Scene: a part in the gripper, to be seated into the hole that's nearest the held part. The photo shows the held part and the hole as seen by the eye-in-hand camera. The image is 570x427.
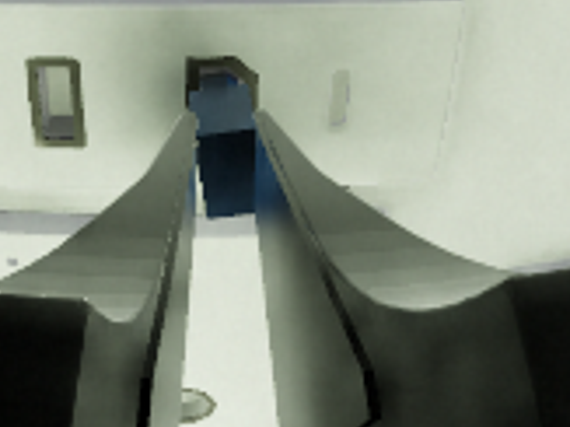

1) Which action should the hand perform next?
It's lined up and straight, so slide it straight in.

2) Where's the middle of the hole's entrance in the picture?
(221, 103)

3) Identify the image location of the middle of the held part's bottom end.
(222, 103)

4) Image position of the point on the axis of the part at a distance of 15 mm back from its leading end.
(226, 141)

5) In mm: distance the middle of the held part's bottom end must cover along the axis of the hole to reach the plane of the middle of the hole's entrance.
0.5 mm

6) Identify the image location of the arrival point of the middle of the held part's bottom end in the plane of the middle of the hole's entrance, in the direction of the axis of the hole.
(222, 102)

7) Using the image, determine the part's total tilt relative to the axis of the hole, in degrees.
1°
